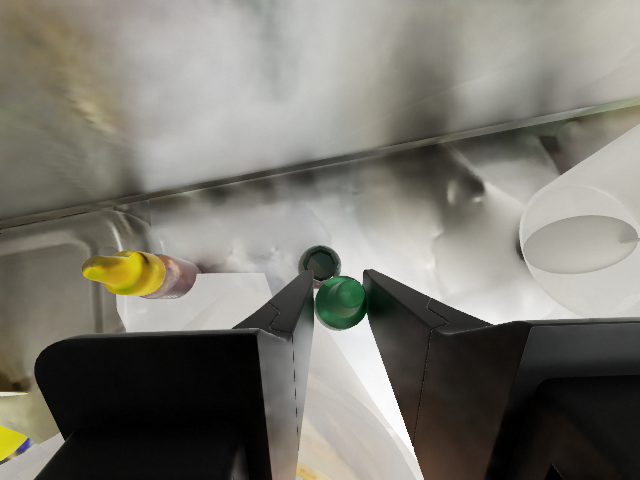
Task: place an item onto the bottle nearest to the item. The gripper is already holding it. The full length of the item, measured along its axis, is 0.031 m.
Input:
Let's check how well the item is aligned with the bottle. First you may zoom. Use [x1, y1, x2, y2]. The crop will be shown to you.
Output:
[230, 200, 440, 410]
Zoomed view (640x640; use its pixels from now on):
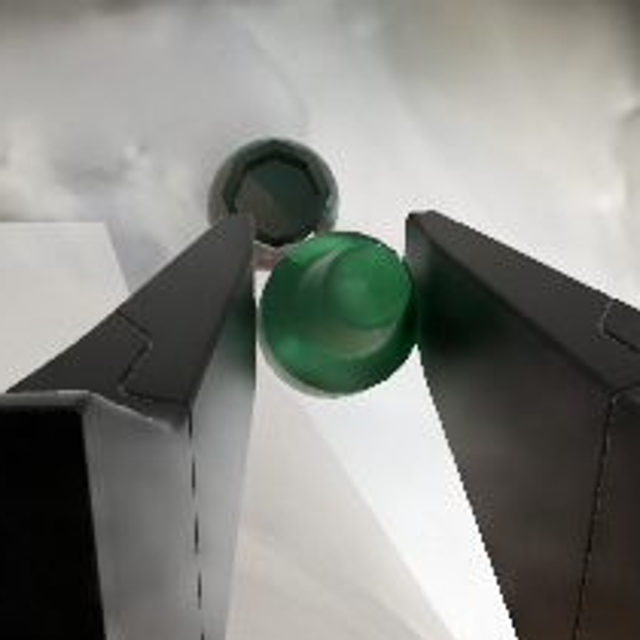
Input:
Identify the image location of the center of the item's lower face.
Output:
(329,321)
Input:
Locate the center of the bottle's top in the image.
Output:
(275,193)
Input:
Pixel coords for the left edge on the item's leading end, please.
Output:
(254,321)
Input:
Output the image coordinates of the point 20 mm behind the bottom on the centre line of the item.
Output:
(343,297)
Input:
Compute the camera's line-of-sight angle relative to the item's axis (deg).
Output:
9
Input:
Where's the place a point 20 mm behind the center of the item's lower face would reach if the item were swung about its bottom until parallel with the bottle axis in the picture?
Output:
(340,331)
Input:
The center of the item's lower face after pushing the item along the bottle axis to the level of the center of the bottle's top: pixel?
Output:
(327,319)
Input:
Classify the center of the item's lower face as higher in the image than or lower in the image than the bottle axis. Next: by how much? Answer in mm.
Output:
18.0 mm lower
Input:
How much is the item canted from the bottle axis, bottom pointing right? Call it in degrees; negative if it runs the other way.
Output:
-1
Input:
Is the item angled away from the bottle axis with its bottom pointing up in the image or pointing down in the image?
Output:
down
